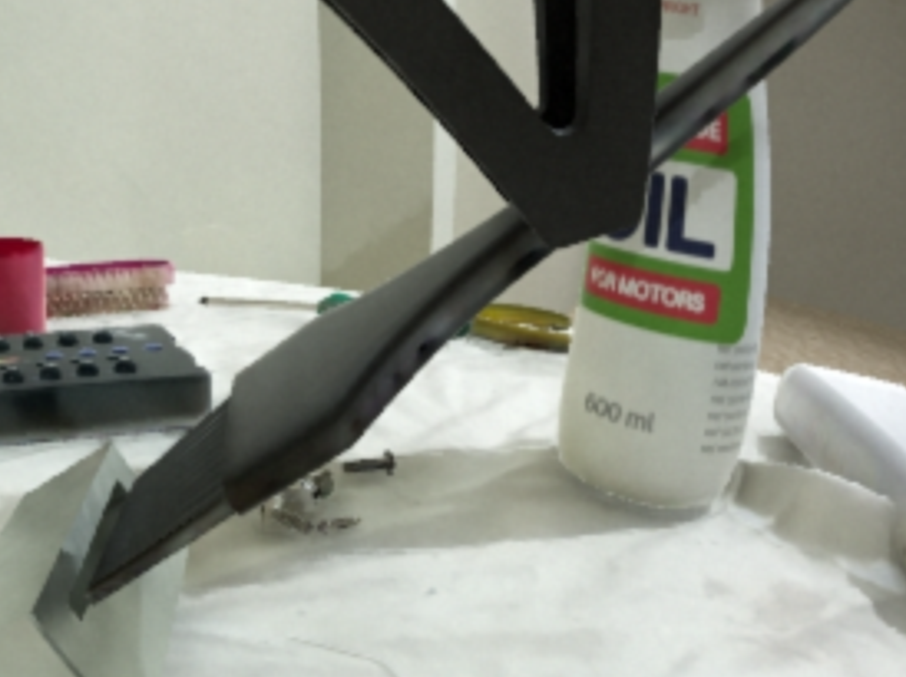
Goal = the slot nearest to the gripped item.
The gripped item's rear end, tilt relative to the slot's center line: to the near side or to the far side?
near side
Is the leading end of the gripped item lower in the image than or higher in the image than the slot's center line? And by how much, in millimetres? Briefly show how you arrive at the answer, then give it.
Leading end at (112, 536), slot at (102, 541)
Gap along the axis ≈ 2.0 mm
Pushed straight in, it lands at (103, 542)
Its miss has a component of 0.4 px toward the bottom of the picture
Scale that way ≈ 5.91 px/mm
Offset = 0.4 / 5.91 = 0.1 mm
=> lower, 0.1 mm
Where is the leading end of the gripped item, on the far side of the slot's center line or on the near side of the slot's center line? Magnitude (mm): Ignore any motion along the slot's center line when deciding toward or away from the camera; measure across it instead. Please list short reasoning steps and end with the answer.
Leading end at (112, 536), slot at (102, 541)
Gap along the axis ≈ 2.0 mm
Pushed straight in, it lands at (103, 542)
Its miss has a component of 0.5 px to the far side
Scale that way ≈ 2.4 px/mm
Offset = 0.5 / 2.4 = 0.2 mm
=> far side, 0.2 mm
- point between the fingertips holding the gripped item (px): (578, 222)
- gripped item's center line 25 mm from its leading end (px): (228, 453)
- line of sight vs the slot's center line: 66°
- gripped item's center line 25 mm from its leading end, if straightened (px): (239, 464)
